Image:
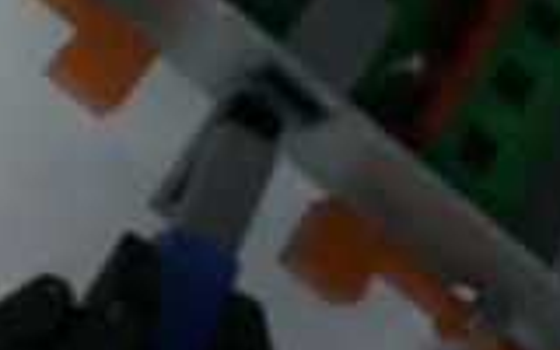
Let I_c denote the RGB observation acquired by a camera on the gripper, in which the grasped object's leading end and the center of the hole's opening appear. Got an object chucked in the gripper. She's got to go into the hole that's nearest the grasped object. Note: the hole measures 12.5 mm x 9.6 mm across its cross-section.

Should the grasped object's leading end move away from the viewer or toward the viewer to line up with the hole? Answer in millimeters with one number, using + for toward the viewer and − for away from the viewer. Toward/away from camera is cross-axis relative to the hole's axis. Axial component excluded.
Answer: -1.9

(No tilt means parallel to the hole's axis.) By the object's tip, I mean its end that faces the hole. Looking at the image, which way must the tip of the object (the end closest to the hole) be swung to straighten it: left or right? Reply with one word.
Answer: right

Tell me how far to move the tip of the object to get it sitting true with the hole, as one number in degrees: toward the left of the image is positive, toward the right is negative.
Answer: -9°
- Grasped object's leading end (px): (248, 135)
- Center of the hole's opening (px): (288, 96)
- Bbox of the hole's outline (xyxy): [253, 70, 324, 121]
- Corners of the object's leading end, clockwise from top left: (216, 124), (232, 118), (281, 147), (263, 152)
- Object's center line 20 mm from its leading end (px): (205, 231)
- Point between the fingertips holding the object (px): (169, 306)
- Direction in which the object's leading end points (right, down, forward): [0.41, -0.80, 0.43]
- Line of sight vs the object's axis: 72 deg
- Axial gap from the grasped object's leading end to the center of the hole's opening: 12.2 mm
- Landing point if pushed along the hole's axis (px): (281, 87)
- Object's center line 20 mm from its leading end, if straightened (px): (190, 221)
